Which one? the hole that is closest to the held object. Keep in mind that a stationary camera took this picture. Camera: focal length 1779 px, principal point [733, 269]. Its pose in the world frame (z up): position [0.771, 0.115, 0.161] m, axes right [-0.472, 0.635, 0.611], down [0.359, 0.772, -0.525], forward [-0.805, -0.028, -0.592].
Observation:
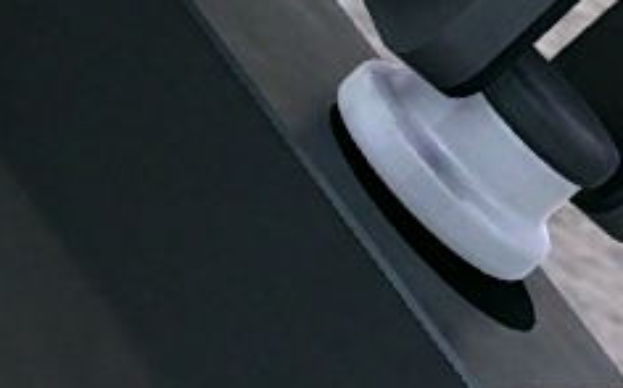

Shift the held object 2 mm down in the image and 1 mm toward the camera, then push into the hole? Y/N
Yes. It's already straight, so go ahead.
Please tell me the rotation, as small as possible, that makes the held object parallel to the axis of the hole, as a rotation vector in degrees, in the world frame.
[-1, 0, -1]
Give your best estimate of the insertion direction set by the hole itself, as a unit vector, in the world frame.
[0.48, 0.00, -0.88]
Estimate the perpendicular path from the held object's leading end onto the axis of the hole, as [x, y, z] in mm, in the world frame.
[0.9, 2.6, 0.5]
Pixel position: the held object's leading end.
[428, 186]
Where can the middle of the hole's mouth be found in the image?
[435, 216]
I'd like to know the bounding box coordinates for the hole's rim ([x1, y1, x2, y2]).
[329, 103, 535, 331]
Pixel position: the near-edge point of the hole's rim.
[406, 243]
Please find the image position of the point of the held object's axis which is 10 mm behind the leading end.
[511, 110]
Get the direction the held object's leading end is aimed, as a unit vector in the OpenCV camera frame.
[-0.75, 0.65, 0.14]
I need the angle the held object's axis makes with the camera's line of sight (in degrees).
76°
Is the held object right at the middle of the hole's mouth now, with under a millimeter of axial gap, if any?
Yes
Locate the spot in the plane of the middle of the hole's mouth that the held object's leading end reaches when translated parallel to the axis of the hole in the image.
[420, 192]
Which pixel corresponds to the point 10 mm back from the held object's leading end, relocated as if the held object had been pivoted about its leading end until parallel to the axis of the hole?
[513, 112]
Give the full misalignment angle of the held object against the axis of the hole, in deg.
1°
